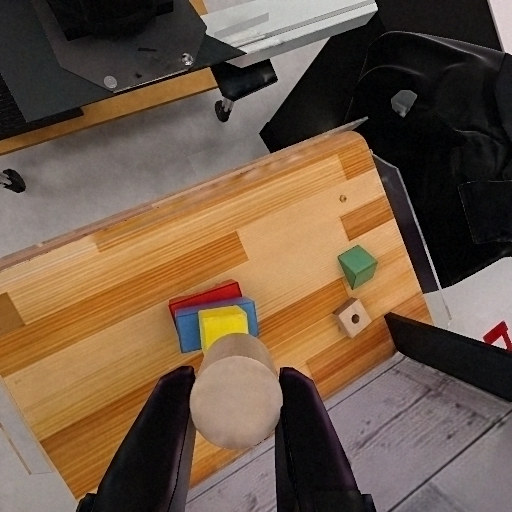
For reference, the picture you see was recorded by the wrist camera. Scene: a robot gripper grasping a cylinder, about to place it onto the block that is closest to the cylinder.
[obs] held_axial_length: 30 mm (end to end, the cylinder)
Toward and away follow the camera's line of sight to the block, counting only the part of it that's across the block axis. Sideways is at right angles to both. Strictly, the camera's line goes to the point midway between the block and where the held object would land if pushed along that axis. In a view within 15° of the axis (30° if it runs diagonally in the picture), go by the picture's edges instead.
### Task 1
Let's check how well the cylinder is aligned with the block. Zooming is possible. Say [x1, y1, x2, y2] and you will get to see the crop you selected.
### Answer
[100, 230, 310, 440]
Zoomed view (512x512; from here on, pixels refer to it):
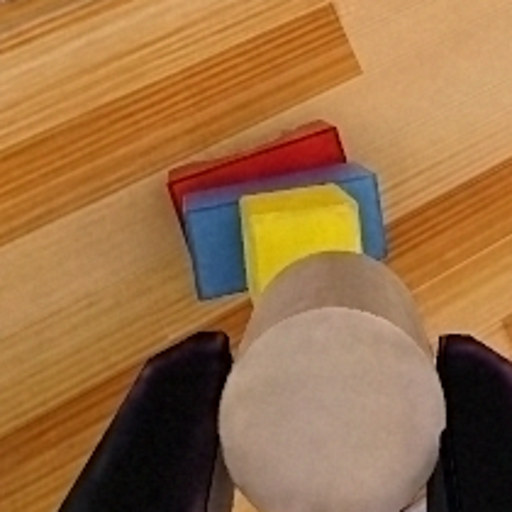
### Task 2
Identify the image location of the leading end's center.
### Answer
(335, 334)
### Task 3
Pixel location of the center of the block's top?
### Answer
(309, 262)
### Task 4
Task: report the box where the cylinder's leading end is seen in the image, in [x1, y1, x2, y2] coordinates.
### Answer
[249, 249, 420, 420]
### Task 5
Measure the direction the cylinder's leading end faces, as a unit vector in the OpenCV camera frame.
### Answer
[-0.05, 0.02, 1.00]
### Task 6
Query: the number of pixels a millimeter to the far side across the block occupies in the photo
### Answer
3.6
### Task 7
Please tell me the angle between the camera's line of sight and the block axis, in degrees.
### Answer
18.8°
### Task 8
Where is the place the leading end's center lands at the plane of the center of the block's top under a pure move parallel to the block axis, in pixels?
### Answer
(277, 228)
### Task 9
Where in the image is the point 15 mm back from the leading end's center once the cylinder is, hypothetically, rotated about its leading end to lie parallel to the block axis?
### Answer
(356, 373)
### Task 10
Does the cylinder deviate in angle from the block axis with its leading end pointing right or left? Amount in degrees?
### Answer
Right, 10.1°
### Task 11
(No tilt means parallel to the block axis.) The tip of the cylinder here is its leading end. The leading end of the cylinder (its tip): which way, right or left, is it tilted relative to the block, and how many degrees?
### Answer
Right, 10.1°
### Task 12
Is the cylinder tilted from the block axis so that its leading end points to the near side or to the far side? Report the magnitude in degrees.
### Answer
Far side, 7.6°
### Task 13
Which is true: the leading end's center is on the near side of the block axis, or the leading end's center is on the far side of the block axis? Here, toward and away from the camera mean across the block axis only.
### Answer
Near side
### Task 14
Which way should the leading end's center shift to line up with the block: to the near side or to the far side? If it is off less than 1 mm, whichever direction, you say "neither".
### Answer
Far side
